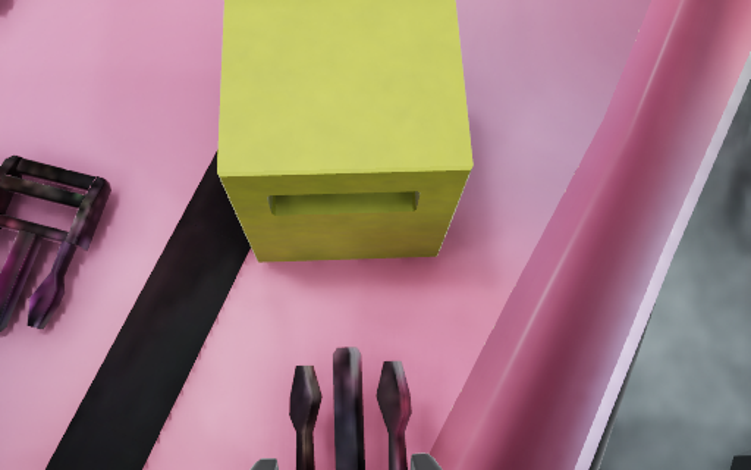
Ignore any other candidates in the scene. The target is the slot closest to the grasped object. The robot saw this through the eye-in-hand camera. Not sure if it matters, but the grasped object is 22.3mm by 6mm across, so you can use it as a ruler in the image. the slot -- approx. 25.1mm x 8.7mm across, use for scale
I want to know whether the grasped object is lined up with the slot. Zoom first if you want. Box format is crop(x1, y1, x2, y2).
crop(90, 20, 540, 470)
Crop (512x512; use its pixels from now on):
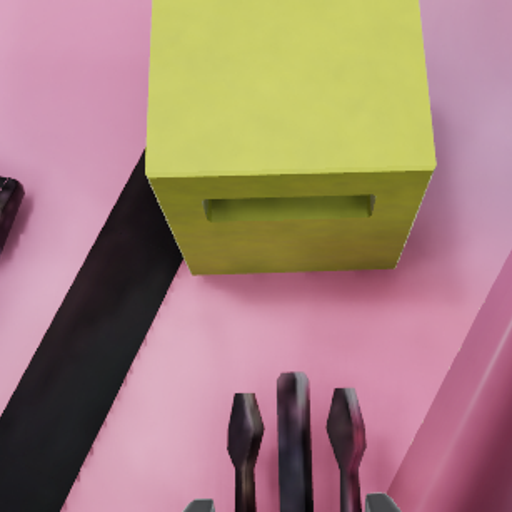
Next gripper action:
Tilt the grasped object's rear end 7° closer to the camera, pivoting on its leading end. Turn it 27° clockwise, as seen from its rear end. Shift the grasped object 7.7 mm closer to the camera. Then guide it straight in.
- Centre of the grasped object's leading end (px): x=292, y=372
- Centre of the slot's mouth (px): x=289, y=208
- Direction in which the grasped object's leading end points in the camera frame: [-0.04, -0.98, 0.22]
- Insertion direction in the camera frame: [-0.05, -0.94, 0.34]
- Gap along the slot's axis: 22.8 mm
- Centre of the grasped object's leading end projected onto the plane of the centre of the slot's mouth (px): x=288, y=227
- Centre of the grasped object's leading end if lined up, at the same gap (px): x=294, y=362
